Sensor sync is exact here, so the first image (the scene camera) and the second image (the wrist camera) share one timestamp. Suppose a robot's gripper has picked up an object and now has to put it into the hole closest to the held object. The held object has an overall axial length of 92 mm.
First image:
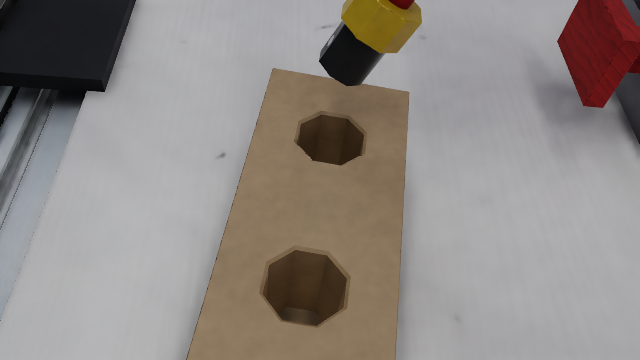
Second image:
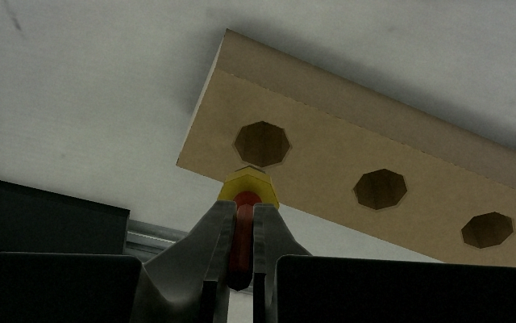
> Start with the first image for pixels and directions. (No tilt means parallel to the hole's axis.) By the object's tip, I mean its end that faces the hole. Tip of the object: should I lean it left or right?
Right.
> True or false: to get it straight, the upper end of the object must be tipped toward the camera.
True
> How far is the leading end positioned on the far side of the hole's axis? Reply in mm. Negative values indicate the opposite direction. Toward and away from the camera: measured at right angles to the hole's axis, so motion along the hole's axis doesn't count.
+3.4
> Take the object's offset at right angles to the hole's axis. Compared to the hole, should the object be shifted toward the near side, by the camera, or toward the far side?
Toward the near side, 3.4 mm.
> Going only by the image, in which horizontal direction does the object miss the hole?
Leftward
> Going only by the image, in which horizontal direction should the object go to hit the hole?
Rightward
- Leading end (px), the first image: (339, 68)
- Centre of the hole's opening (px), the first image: (331, 137)
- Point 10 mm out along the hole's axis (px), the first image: (334, 117)
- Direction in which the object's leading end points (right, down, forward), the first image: [-0.52, 0.60, 0.61]
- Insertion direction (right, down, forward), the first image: [-0.11, 0.63, 0.77]
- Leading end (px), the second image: (249, 185)
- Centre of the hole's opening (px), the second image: (262, 146)
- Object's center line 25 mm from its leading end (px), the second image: (247, 202)
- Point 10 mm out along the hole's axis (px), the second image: (260, 159)
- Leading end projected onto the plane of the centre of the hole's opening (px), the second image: (254, 145)
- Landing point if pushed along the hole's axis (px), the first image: (329, 130)
